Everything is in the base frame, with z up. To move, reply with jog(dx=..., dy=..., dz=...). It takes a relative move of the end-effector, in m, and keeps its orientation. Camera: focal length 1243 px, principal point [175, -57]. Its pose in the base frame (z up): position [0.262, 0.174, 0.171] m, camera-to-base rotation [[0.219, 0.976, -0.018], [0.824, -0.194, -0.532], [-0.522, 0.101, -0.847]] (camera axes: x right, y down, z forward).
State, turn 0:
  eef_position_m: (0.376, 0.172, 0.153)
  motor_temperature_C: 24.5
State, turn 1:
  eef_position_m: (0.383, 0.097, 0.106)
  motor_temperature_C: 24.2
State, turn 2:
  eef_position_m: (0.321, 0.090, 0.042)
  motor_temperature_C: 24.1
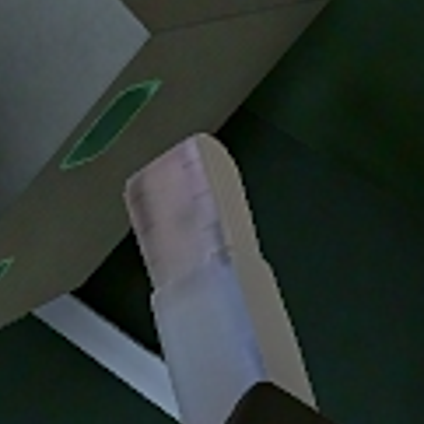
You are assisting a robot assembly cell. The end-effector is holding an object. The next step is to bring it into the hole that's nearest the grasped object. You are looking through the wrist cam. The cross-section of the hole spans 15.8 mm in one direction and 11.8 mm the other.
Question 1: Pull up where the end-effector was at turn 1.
(0.383, 0.097, 0.106)
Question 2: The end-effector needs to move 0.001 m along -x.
jog(dx=-0.001, dy=0.000, dz=0.000)
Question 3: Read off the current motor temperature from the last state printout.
24.1 C
